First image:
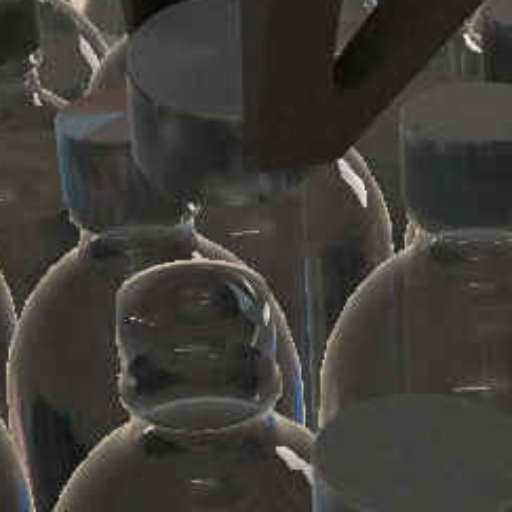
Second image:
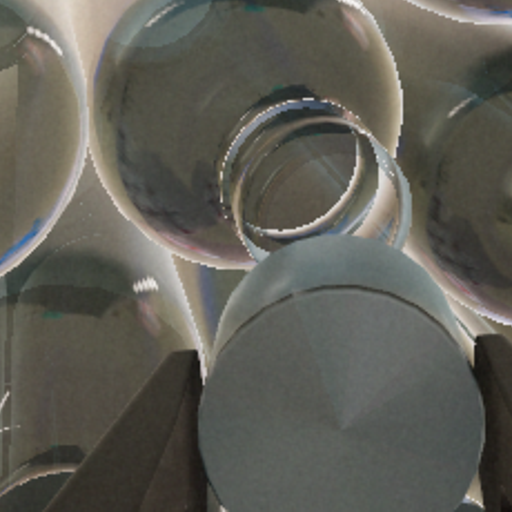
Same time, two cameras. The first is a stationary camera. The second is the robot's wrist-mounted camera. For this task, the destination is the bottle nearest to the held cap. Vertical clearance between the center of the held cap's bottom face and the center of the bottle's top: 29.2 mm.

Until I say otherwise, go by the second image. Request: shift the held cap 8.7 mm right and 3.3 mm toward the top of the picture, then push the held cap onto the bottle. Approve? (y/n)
No. Tilt the held cap's back end 16.1° right and 6.9° toward the bottom of the picture, pivoting on its leading end. Then make that move, and push it straight on.
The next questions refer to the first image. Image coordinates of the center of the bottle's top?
(192, 295)
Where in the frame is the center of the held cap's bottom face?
(225, 140)
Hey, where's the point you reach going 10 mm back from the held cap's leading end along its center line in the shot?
(224, 89)
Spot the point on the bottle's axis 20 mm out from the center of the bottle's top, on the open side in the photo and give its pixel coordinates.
(182, 182)
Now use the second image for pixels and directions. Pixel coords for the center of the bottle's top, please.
(334, 221)
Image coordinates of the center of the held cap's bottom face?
(337, 355)
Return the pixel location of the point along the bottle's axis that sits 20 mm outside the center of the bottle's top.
(381, 282)
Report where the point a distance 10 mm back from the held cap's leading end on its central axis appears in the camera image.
(339, 396)
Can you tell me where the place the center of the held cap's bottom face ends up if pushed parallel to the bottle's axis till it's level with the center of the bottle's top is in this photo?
(275, 250)
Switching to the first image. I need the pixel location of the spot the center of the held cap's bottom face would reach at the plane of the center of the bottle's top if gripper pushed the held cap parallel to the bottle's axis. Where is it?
(238, 311)
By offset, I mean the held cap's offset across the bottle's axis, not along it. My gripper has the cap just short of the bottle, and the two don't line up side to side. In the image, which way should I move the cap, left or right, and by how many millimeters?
Left, 7.0 mm
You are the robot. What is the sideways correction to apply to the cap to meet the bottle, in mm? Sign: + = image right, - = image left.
-7.0 mm
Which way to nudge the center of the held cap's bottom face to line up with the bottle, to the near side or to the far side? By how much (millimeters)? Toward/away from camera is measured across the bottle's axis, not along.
far side, 6.1 mm
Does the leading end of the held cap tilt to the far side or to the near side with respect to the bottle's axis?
far side
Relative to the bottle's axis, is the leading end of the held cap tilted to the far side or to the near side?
far side
